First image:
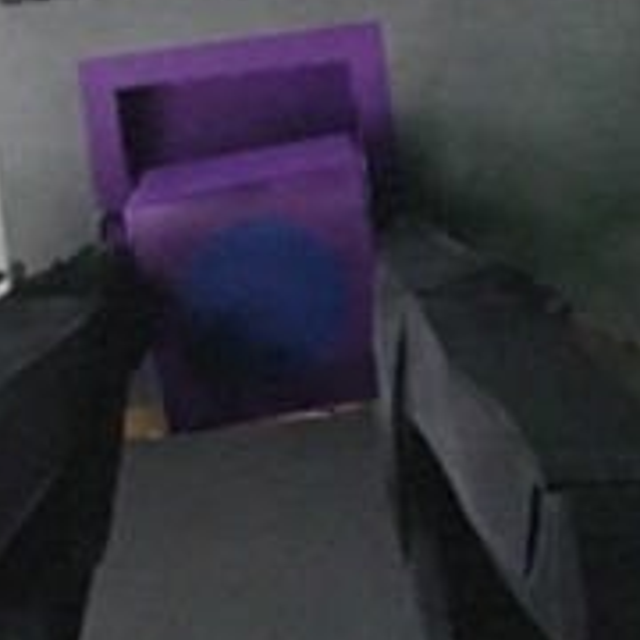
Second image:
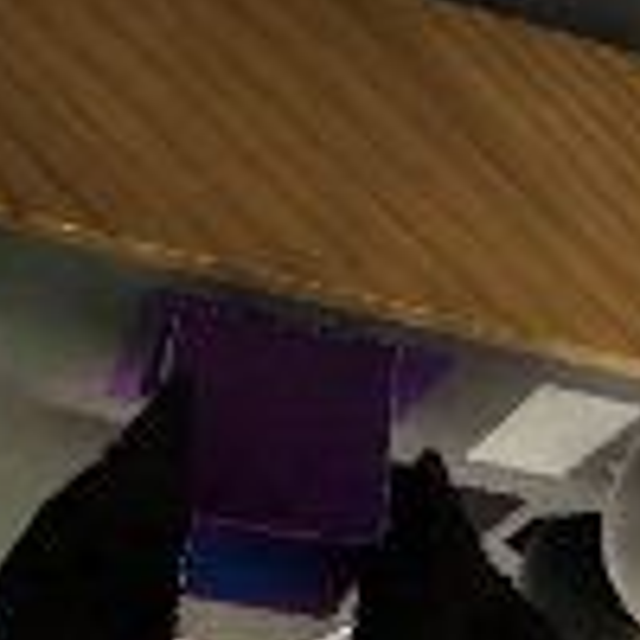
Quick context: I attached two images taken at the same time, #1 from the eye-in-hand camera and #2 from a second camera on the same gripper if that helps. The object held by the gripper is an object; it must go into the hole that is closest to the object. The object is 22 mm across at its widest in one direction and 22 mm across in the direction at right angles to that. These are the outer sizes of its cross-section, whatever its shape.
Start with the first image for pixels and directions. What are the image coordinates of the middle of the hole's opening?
[247, 192]
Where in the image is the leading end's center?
[266, 254]
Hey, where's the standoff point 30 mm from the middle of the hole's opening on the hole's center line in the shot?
[243, 213]
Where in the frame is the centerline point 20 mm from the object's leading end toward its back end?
[265, 296]
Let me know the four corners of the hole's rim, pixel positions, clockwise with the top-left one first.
[113, 87], [355, 60], [382, 298], [140, 325]
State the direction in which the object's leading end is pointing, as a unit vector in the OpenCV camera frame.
[0.02, -0.09, 1.00]
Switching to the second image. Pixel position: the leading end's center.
[270, 371]
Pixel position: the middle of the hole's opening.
[269, 378]
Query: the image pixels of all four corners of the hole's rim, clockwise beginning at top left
[177, 306], [418, 363], [348, 440], [134, 391]
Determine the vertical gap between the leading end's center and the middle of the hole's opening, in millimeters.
2.0 mm
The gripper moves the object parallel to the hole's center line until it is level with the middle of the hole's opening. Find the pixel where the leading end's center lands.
[273, 354]
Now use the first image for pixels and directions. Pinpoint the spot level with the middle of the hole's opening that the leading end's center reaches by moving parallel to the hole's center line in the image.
[266, 253]
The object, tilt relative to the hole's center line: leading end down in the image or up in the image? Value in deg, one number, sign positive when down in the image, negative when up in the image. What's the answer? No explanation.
-5
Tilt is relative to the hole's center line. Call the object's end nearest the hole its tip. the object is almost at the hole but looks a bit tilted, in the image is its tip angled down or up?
its tip is angled up.
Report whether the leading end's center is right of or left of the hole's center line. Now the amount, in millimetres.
right, 2.0 mm
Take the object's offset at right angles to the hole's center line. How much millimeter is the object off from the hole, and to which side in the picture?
2.0 mm to the right
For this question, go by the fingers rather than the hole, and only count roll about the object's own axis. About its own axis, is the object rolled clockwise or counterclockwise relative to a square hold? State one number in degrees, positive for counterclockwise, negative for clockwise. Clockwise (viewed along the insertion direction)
+11
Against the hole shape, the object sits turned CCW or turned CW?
CCW
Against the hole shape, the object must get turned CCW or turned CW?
CW
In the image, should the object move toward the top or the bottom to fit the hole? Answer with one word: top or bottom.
top
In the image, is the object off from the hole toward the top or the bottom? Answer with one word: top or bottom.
bottom
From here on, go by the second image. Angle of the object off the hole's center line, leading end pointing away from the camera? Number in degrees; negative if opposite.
+5
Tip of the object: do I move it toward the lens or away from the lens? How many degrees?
Toward the lens, 5°
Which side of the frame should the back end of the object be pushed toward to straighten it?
Left
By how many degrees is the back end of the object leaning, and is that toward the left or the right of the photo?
2°, toward the right.
